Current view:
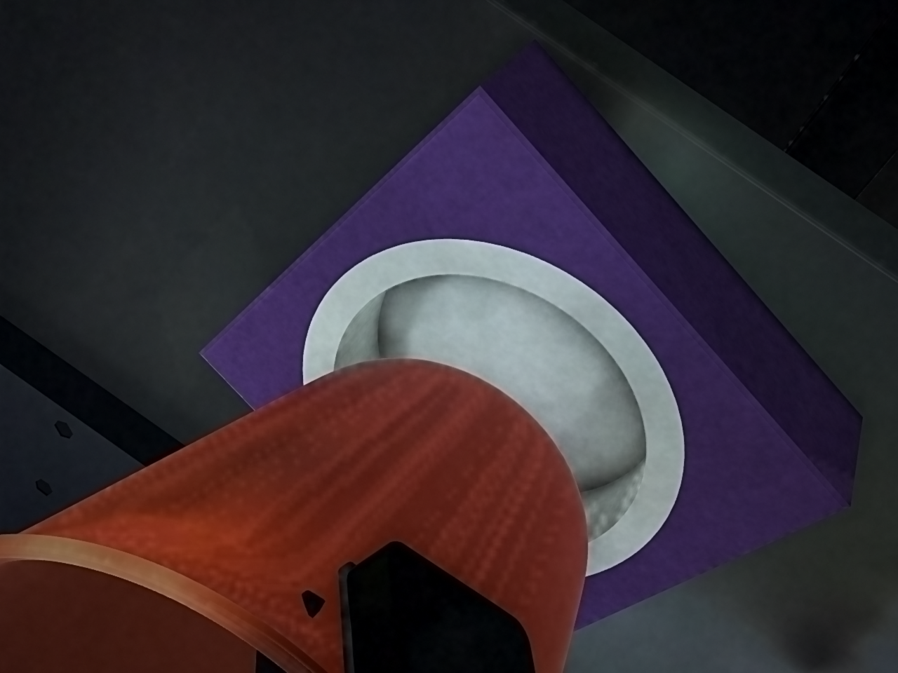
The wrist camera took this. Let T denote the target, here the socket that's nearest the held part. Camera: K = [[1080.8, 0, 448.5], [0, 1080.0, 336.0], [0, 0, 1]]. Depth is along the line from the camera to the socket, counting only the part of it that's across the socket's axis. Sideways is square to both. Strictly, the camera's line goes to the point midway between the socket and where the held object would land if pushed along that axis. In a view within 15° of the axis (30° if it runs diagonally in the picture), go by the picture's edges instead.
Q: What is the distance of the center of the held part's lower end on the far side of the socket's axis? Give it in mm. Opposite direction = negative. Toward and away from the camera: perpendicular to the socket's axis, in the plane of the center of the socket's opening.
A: 1
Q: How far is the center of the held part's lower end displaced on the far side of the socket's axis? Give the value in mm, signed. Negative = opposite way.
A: 1
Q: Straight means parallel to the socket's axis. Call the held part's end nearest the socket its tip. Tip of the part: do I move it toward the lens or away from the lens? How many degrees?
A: Toward the lens, 9.7°
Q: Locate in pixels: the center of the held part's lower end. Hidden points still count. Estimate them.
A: [426, 510]
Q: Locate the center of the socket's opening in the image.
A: [481, 424]
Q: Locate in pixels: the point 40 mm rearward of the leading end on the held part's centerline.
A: [318, 647]
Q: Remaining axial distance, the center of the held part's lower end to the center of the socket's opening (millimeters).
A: 25 mm
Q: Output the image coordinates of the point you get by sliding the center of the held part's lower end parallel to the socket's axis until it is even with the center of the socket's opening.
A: [480, 428]
